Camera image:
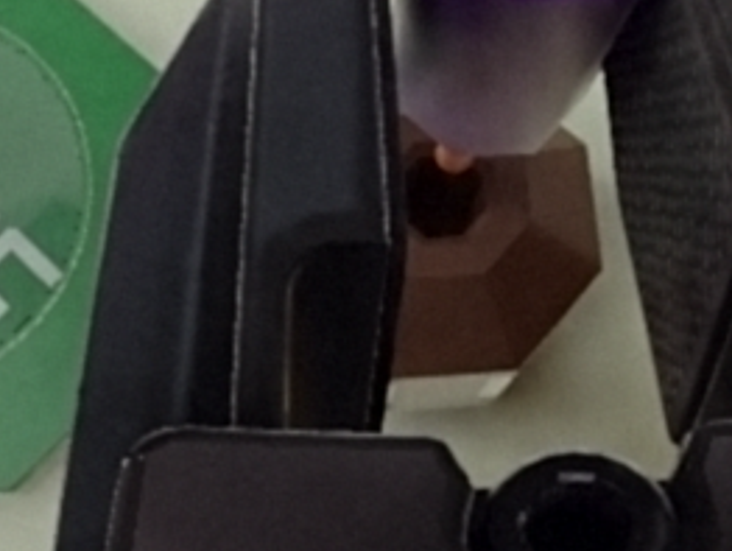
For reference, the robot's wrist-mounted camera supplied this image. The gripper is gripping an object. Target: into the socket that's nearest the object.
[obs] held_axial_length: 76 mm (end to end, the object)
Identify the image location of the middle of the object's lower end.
(453, 158)
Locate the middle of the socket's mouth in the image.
(441, 192)
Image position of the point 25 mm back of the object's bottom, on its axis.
(475, 98)
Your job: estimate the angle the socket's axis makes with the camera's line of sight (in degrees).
18
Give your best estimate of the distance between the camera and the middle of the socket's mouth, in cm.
15.7 cm
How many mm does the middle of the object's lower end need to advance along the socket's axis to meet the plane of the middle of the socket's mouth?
7.4 mm
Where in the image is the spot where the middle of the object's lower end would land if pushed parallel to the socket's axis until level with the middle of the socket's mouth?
(449, 176)
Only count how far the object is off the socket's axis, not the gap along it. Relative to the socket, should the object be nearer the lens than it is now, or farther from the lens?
Nearer
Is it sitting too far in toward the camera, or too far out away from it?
Too far out away from it
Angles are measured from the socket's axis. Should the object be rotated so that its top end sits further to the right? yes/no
no
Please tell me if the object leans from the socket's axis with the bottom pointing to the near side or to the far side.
Far side
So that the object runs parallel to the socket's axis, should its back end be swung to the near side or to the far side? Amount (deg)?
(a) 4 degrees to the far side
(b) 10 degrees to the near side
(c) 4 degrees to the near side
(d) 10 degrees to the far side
a
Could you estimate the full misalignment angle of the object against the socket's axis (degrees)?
5
